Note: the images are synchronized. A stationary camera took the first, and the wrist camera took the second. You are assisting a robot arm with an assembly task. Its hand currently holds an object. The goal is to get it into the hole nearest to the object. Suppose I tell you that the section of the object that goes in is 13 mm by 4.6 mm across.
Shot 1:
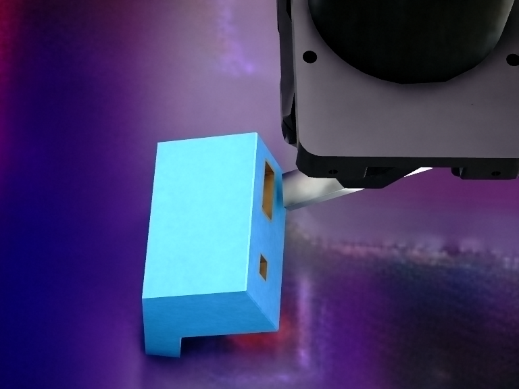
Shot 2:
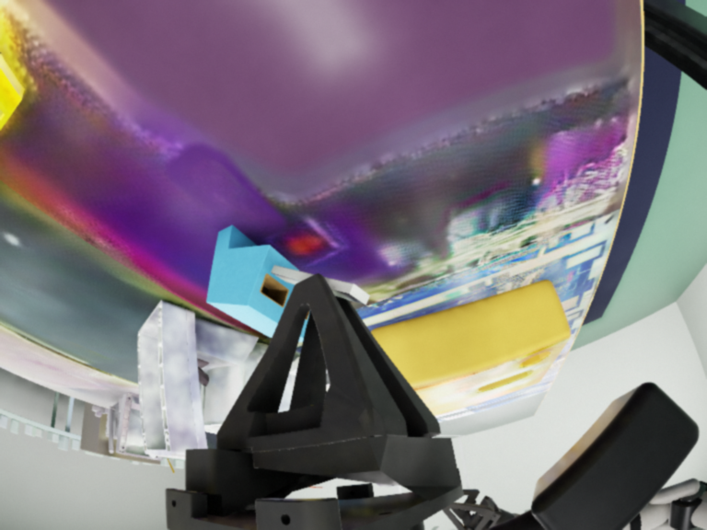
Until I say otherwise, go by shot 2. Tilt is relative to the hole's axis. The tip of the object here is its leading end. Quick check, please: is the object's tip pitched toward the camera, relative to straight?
No

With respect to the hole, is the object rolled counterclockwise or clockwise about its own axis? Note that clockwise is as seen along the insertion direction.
Counterclockwise

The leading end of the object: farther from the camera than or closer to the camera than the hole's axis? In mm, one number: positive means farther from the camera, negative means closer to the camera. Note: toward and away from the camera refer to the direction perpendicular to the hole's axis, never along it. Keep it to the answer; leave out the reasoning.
1

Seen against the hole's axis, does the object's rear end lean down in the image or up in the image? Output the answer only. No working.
Down

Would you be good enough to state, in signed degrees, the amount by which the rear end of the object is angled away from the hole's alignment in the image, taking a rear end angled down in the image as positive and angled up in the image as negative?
+10°

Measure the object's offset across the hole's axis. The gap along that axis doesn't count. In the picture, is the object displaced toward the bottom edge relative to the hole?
No

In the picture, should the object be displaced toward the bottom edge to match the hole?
Yes

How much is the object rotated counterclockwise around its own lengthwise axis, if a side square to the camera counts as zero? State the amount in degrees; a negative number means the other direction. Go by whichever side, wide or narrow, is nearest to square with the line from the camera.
-13

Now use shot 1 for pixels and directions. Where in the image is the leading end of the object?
[286, 192]

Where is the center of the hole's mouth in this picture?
[268, 190]

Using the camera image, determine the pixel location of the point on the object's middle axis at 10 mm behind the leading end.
[310, 184]

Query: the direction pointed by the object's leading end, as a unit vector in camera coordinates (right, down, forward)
[-0.85, 0.26, 0.46]

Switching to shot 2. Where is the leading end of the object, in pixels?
[281, 273]

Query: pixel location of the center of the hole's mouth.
[275, 291]

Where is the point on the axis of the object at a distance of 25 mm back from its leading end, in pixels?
[312, 282]

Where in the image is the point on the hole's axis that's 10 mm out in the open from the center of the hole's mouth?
[289, 291]

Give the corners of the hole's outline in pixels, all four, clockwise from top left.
[267, 274], [287, 290], [282, 306], [261, 291]

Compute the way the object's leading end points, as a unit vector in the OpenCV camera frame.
[-0.75, -0.14, 0.65]

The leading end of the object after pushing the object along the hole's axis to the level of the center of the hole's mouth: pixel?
[276, 274]

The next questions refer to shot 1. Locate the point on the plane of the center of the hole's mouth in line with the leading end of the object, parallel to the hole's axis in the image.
[276, 193]

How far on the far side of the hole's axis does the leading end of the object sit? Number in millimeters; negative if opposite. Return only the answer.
9

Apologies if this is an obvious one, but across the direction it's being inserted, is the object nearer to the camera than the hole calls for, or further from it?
further
